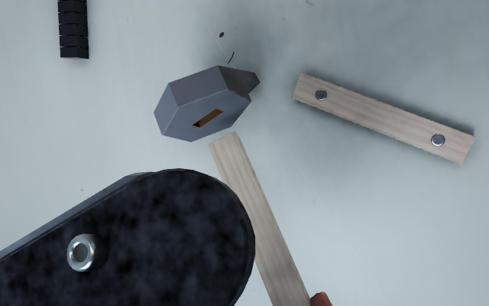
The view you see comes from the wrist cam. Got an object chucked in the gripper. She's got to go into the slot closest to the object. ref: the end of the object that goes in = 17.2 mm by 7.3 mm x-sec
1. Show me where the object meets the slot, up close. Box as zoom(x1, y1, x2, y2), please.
zoom(110, 40, 280, 210)
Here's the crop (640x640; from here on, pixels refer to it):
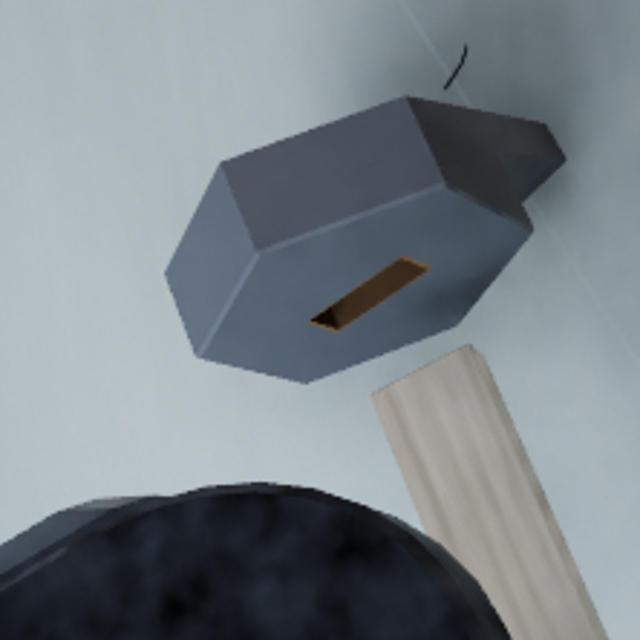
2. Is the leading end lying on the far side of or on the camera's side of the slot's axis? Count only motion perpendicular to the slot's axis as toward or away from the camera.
far side
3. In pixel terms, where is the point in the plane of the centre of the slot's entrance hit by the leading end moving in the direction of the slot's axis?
(390, 292)
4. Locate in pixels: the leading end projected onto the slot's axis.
(404, 377)
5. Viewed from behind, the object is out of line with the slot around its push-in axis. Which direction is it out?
Clockwise
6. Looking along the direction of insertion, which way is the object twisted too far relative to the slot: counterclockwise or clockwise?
clockwise
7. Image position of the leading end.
(426, 373)
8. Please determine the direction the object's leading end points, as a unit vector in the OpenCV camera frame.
[-0.38, -0.87, 0.32]
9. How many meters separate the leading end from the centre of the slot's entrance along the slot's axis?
0.0148 m
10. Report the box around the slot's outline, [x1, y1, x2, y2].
[309, 258, 428, 329]
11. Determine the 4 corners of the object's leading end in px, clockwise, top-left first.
(368, 394), (468, 341), (483, 354), (386, 405)
